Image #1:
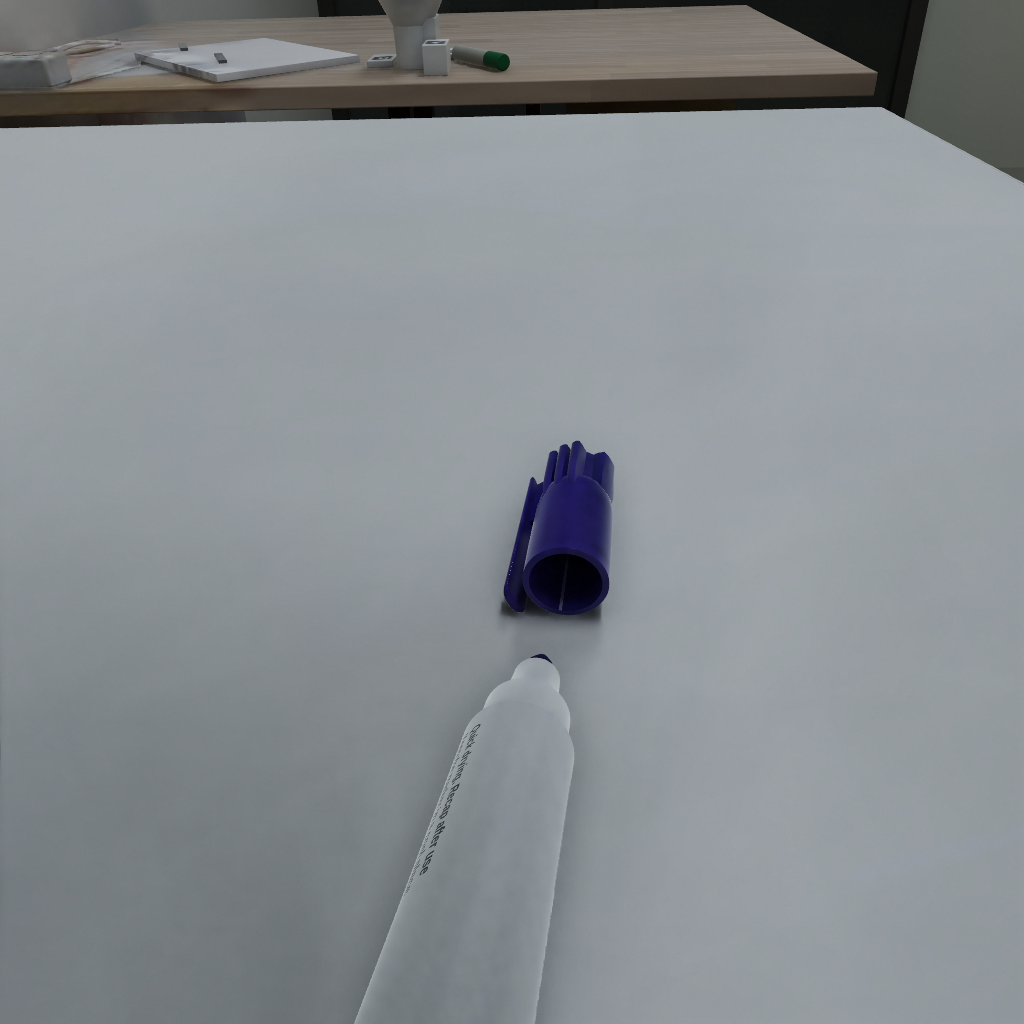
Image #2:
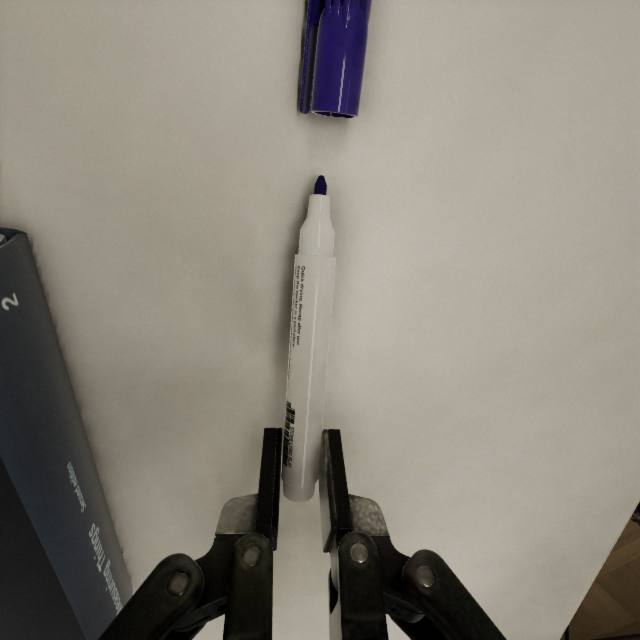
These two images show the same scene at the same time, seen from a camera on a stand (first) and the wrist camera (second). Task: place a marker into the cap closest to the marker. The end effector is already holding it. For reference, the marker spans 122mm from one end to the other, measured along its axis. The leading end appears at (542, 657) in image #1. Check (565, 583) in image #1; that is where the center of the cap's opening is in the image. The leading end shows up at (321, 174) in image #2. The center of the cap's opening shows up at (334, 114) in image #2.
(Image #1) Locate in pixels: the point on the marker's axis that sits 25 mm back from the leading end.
(521, 738)
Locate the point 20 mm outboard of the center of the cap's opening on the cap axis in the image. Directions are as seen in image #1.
(555, 661)
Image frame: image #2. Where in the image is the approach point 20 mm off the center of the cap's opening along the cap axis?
(327, 179)
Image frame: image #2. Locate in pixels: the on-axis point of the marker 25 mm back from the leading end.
(316, 246)
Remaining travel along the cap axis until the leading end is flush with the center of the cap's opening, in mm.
18.7 mm
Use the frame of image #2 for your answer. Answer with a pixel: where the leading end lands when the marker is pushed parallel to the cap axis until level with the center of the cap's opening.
(327, 113)
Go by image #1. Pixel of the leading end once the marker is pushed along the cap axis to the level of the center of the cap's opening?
(553, 584)
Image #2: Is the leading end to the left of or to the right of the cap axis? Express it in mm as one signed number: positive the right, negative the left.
-2.3
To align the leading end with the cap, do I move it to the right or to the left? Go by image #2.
right
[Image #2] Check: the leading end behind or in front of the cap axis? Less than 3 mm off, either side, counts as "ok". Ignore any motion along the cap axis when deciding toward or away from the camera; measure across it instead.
ok
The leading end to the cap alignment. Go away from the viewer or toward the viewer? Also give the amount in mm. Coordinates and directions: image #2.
0.3 mm toward
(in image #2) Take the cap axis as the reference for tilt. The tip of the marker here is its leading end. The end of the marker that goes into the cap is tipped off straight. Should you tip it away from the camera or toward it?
toward
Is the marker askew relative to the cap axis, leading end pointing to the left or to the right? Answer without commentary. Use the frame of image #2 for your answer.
left
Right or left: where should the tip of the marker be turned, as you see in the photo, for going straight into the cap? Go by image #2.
right
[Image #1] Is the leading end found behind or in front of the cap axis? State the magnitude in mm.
0.9 mm behind
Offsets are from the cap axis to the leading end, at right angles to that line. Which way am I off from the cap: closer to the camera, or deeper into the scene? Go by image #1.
Deeper into the scene.
